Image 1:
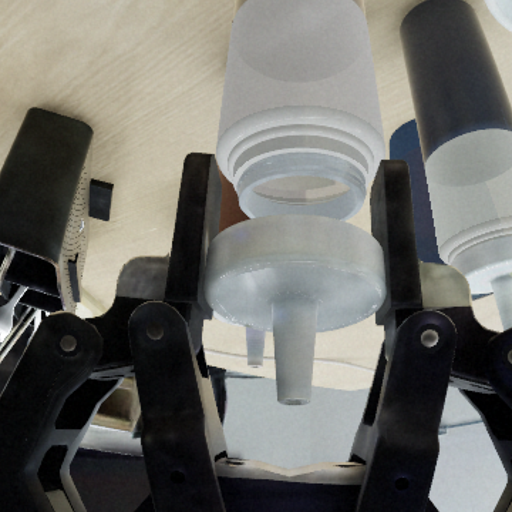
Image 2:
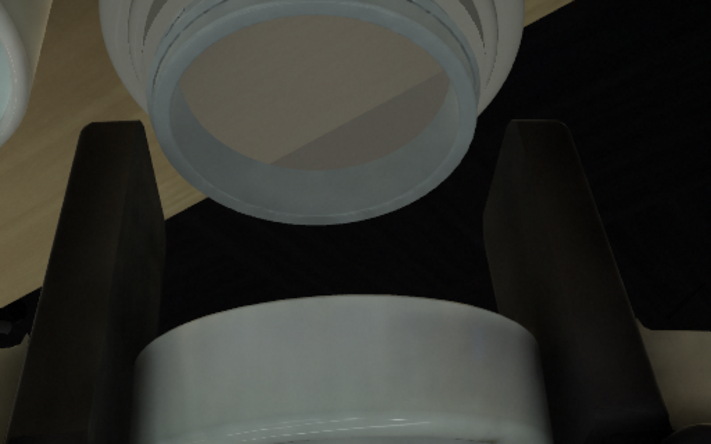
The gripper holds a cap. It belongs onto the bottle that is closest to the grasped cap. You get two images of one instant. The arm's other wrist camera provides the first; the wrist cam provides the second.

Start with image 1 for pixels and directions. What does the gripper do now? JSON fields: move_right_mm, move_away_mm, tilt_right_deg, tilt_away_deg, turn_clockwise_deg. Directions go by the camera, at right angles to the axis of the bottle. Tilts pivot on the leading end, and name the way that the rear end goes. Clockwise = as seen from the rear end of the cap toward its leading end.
{"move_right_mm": 1.7, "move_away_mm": 12.2, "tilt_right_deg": 1, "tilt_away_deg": 8, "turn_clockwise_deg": 0}

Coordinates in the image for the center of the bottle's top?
[301, 204]

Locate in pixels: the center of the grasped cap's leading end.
[295, 261]

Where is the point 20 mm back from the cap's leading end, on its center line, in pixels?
[294, 342]

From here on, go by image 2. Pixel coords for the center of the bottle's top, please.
[316, 131]

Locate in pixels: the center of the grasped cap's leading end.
[338, 370]

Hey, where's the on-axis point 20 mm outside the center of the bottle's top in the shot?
[318, 295]

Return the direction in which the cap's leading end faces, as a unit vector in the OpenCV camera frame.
[-0.05, -0.88, 0.48]

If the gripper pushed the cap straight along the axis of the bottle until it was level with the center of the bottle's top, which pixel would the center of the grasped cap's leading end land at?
[334, 202]

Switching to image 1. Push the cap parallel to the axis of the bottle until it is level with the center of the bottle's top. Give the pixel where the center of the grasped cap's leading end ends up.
[294, 181]

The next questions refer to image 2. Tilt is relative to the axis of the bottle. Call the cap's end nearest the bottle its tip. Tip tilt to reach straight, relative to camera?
8° away from the camera.

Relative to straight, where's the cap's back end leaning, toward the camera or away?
It's leaning away from the camera.
